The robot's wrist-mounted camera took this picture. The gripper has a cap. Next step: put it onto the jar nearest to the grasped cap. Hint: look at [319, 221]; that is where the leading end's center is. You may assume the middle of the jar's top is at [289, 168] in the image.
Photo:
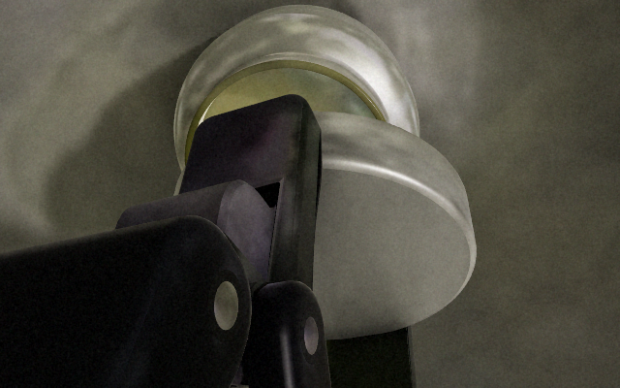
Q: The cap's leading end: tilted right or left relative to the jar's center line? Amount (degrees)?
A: Left, 4°
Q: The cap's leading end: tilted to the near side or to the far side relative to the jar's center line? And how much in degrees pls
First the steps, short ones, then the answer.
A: Leading end at [319, 221]
10 mm back along its center line: [318, 258]
If it were straight, that would be at [318, 241]
The difference has a component of 19.3 px to the far side
At about 4.29 px/mm, that's 19.3 / 4.29 = 4.5 mm
Its back end leans asin(4.5 / 10) = 27° that way, so its leading end points to the near side
So: Near side, 27°
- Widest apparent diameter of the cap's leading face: 293 px
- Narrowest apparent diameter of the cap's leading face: 185 px
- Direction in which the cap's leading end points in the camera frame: [0.04, -0.75, 0.66]
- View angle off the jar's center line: 20°
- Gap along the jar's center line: 34.2 mm
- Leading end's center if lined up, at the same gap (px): [276, 219]
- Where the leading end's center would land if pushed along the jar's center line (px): [323, 170]
